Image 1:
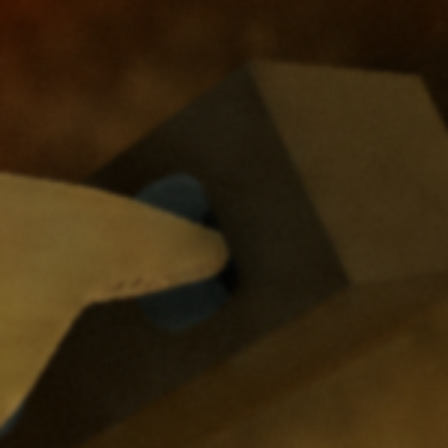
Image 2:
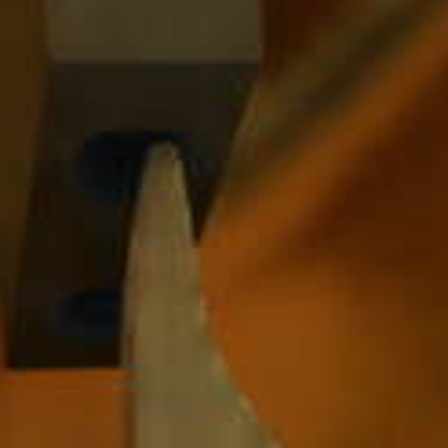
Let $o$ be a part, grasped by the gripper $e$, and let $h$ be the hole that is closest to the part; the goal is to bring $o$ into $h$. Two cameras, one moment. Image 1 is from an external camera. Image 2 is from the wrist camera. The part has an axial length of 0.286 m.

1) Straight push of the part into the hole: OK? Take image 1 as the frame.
No. Swing the part's tail end 5 degrees toward the bottom of the picture, pivoting on its leading end. Move the part 5.0 mm away from the viewer. Then guide it straight in.
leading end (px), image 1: [209, 257]
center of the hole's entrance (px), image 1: [174, 252]
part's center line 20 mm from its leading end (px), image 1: [76, 247]
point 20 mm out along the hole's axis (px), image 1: [36, 264]
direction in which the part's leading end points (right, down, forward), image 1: [0.54, 0.09, 0.84]
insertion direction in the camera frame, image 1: [0.56, -0.01, 0.83]
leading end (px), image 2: [161, 155]
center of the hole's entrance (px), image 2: [131, 168]
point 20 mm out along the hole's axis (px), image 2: [142, 345]
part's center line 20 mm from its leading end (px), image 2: [162, 329]
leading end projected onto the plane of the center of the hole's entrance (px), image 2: [160, 142]
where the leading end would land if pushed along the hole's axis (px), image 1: [217, 256]

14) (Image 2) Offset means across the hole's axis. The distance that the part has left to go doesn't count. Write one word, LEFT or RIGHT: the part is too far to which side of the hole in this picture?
RIGHT

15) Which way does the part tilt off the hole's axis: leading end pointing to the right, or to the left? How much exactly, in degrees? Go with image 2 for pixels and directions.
right, 3 degrees
